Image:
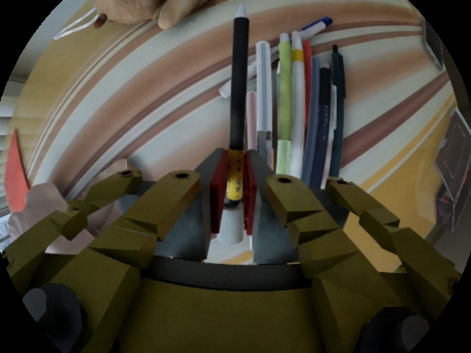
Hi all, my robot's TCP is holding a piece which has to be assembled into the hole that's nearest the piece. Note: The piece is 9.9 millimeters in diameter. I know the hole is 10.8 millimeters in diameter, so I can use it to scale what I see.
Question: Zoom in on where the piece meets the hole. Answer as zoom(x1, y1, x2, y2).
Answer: zoom(170, 130, 270, 230)
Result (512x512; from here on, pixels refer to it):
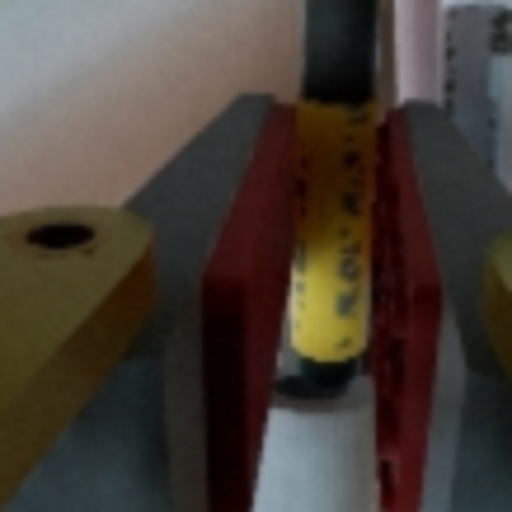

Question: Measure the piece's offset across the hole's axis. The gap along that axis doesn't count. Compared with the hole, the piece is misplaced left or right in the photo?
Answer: Right

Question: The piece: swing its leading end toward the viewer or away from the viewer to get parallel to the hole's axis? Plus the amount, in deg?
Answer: 16° toward

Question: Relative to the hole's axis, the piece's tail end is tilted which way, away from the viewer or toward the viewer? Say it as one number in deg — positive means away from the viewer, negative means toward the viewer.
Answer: -16

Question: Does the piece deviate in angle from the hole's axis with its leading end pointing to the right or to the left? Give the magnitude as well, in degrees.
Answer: 0°

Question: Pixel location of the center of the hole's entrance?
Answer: (310,387)

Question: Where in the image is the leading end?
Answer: (327,375)

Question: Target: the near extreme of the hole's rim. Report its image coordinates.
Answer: (309,400)

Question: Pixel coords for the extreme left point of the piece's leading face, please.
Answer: (295,373)

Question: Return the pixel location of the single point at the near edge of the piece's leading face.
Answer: (326,393)

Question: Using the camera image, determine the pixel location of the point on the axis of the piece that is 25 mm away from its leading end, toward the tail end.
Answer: (333,212)

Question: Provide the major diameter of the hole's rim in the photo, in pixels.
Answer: 78

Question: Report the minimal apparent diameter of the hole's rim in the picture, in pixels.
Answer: 26

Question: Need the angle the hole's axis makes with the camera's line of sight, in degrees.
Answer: 71

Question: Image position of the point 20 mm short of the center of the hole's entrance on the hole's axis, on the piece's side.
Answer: (315,245)

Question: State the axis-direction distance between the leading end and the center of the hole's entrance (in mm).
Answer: 1.3

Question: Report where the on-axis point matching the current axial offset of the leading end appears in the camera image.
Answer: (310,378)

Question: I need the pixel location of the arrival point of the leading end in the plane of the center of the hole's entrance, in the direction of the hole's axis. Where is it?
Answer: (327,383)
